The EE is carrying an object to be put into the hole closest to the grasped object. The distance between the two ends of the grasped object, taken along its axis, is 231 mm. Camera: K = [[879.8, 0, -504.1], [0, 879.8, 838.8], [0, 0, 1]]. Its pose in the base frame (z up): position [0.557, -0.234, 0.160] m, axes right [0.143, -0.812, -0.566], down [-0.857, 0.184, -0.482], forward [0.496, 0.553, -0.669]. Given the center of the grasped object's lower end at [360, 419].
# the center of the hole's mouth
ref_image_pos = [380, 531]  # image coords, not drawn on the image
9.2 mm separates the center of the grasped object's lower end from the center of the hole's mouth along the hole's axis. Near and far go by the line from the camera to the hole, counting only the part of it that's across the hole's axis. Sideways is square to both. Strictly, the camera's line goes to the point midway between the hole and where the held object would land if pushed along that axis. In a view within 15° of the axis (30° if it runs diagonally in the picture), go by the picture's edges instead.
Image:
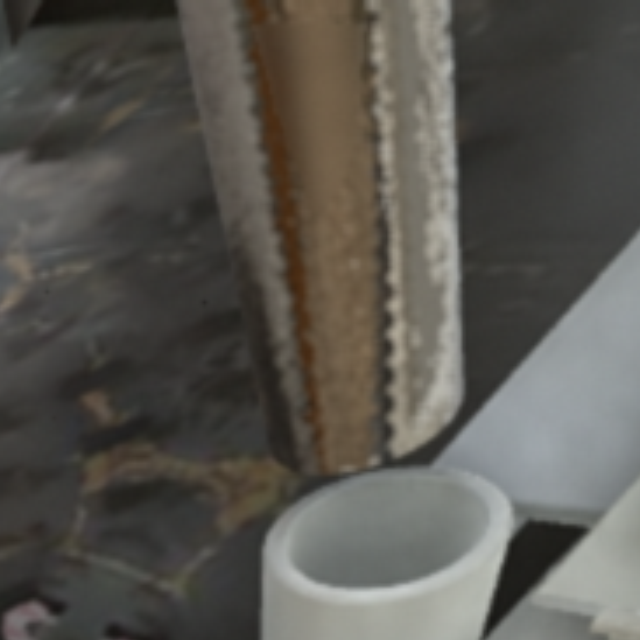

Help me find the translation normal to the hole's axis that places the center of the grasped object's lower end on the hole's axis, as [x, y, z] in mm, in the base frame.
[-8.8, -0.1, 0.0]
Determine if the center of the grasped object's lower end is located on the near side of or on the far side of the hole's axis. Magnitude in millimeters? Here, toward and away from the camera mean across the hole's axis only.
8 mm to the far side
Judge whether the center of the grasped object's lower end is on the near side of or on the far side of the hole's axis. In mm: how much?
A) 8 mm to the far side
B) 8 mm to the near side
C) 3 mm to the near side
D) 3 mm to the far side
A
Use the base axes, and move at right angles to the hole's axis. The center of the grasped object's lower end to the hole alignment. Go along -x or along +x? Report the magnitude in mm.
9 mm -x
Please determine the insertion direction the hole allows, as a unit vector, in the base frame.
[0.00, 0.00, -1.00]
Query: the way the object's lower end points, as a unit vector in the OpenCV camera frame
[0.66, 0.48, 0.58]
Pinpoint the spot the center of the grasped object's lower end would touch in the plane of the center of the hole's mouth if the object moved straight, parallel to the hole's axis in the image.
[353, 481]
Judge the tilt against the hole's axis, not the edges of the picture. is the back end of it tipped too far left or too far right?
left
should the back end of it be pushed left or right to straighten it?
right
